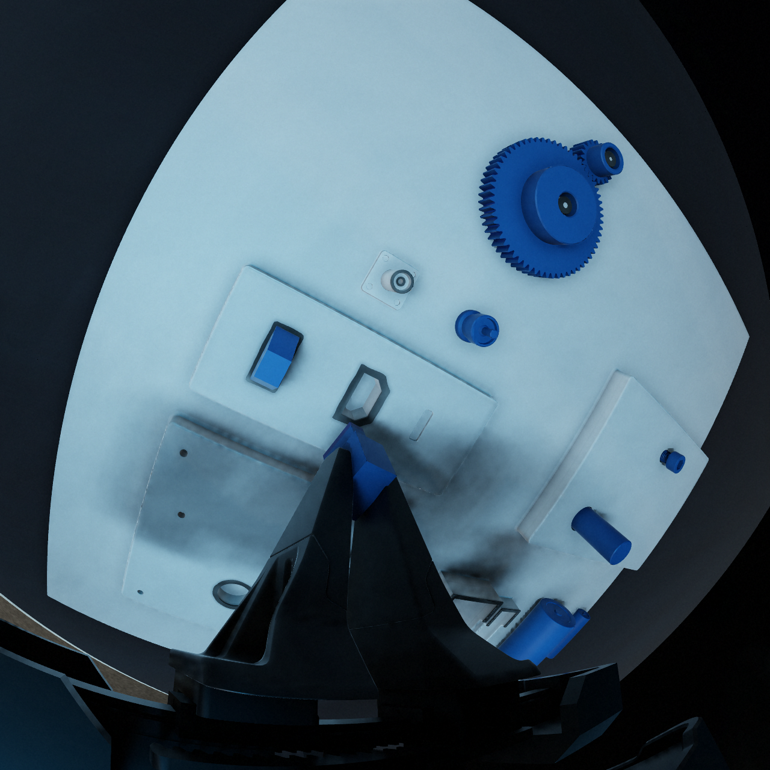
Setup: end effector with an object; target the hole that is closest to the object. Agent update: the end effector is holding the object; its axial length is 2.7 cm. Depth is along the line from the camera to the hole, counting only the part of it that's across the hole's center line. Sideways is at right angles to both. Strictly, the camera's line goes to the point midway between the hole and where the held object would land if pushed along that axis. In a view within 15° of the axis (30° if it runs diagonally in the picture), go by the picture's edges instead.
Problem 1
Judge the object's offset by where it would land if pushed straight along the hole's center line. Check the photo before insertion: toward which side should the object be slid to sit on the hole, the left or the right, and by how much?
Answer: The right, 13.0 mm
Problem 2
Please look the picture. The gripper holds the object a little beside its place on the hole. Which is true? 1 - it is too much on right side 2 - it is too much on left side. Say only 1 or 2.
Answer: 2
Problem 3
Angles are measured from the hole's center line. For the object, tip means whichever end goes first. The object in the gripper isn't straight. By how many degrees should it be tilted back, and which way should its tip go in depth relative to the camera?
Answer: 9°, tip away from the camera
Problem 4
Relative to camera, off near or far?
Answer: Far
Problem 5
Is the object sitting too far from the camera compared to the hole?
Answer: Yes
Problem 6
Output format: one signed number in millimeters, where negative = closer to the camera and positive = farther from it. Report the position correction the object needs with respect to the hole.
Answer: -6.9
